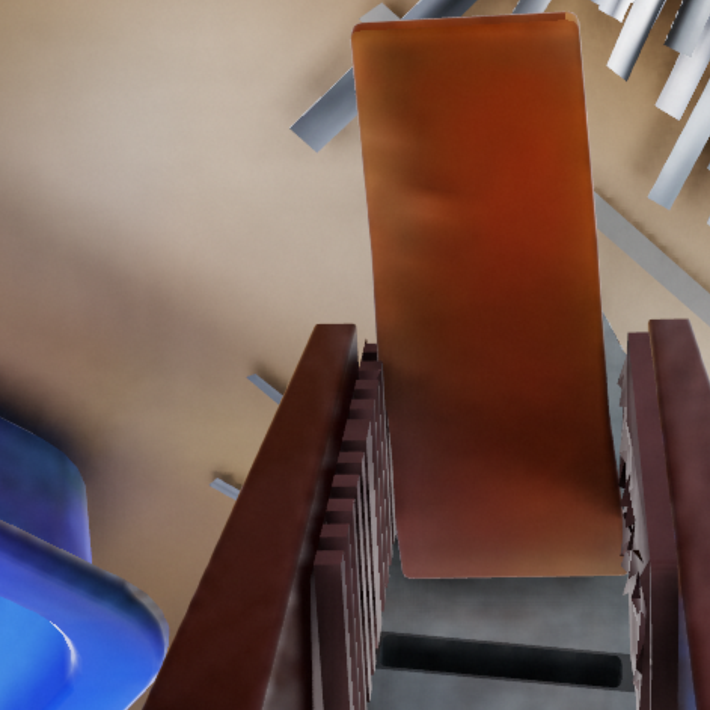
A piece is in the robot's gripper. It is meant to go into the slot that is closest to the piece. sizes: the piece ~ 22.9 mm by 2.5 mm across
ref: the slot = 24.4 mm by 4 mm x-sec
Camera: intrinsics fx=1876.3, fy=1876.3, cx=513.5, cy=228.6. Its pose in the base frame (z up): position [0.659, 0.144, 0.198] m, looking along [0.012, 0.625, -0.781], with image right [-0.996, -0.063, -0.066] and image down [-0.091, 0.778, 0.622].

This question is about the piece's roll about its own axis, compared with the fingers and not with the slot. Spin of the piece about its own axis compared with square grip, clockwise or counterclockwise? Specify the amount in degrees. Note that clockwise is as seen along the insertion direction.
1° clockwise
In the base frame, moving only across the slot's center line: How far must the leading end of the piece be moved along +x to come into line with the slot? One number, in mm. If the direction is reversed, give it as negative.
+0.7
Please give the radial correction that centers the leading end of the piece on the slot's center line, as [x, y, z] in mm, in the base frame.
[0.7, 0.0, 6.0]
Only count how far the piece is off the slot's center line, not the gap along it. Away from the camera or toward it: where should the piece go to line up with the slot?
Toward it
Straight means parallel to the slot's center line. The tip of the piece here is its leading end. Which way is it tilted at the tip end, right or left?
right
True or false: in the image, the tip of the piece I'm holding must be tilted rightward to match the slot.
False
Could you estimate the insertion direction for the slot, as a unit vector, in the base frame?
[0.00, 1.00, 0.00]
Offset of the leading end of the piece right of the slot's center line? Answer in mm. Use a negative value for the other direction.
+0.7
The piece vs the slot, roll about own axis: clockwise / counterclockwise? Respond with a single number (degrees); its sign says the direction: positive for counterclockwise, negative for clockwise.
+2
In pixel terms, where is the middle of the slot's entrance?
(501, 660)
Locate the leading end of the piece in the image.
(516, 571)
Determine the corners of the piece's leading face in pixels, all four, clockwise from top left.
(404, 564), (630, 559), (630, 578), (402, 582)
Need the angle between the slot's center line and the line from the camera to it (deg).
38
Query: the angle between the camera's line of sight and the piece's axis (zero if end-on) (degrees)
42
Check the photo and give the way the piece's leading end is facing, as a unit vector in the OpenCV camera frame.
[0.07, 0.79, 0.62]
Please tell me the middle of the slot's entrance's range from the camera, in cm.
19.4 cm
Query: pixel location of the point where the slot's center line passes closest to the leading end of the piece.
(505, 617)
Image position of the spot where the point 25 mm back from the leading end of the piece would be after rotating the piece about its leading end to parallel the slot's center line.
(533, 391)
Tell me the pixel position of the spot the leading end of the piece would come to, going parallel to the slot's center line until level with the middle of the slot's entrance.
(512, 614)
